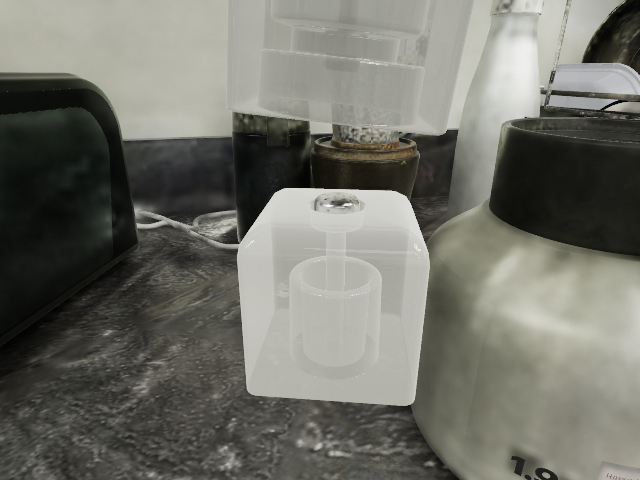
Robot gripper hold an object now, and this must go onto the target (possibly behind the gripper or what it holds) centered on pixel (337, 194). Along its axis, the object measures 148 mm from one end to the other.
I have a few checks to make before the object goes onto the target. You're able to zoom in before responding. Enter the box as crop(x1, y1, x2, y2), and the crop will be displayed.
crop(190, 0, 540, 350)
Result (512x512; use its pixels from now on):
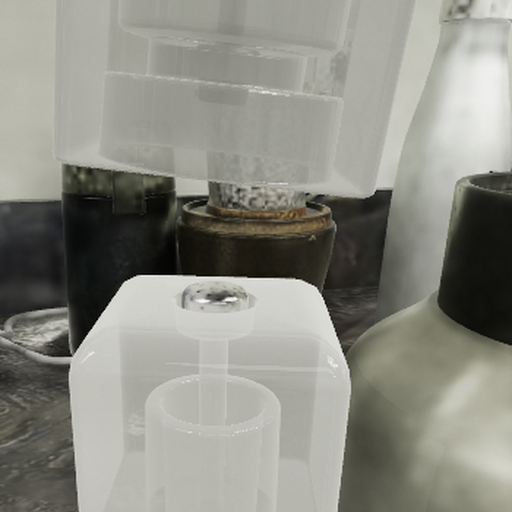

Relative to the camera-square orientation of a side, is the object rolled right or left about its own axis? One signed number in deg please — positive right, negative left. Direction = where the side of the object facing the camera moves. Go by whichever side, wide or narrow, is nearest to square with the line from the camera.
0

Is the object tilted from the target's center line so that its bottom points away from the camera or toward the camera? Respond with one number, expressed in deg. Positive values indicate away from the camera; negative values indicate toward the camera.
+1

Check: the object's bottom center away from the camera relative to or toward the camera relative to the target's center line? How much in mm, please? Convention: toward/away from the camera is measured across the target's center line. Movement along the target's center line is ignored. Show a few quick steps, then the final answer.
Bottom at (214, 163), target at (215, 284)
Gap along the axis ≈ 22.2 mm
Pushed straight on, it lands at (212, 285)
Its miss has a component of 1.1 px toward the camera
Scale that way ≈ 1.46 px/mm
Offset = 1.1 / 1.46 = 0.8 mm
Final answer: Toward, 0.8 mm

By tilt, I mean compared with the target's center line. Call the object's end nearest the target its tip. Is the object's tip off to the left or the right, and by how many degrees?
The left, 6°

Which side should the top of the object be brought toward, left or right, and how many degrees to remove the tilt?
Left, 6°
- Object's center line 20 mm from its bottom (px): (229, 36)
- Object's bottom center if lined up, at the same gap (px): (217, 163)
